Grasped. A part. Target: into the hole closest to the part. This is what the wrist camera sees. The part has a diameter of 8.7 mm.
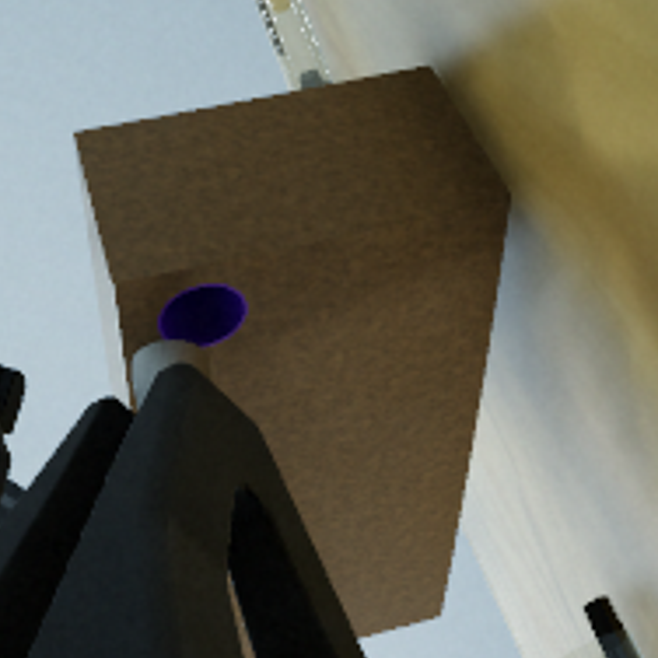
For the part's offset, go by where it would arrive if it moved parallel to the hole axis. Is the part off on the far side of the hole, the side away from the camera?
Yes

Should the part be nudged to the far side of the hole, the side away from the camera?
No

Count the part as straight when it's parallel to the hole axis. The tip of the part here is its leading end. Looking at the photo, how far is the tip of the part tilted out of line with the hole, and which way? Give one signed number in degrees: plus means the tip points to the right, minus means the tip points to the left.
11°

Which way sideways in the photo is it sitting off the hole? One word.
left

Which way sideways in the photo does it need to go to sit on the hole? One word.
right
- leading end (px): (171, 363)
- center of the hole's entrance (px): (202, 316)
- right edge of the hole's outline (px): (243, 304)
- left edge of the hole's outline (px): (161, 329)
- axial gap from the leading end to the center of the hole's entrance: 1.7 mm
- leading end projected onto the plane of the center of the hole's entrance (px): (168, 351)
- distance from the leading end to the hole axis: 6.2 mm
